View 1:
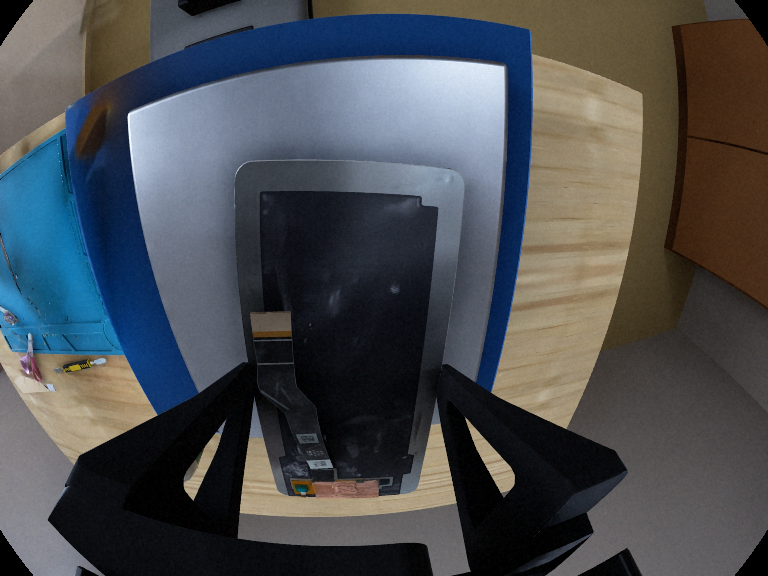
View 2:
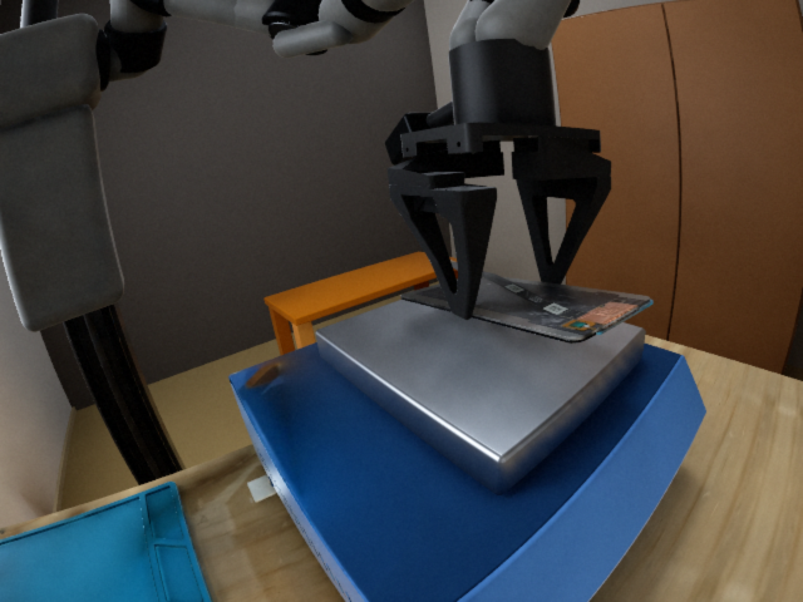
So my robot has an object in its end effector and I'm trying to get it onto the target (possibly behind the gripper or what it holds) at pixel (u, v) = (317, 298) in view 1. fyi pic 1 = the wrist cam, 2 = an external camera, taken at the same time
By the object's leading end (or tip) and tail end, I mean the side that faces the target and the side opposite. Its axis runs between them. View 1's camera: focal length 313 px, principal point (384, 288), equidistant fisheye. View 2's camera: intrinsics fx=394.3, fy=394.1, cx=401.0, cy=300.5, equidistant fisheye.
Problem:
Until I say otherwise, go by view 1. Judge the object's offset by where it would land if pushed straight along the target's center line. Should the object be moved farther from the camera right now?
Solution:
No
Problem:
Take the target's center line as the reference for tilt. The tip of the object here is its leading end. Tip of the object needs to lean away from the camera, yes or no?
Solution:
No
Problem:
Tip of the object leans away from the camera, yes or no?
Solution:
Yes
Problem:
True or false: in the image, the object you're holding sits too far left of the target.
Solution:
False
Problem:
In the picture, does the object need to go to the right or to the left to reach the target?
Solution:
It needs to go to the left.
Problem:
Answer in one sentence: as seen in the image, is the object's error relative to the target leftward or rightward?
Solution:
Its error is rightward.
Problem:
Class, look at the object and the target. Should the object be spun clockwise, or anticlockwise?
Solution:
anticlockwise
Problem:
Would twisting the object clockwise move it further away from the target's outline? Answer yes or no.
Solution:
Yes
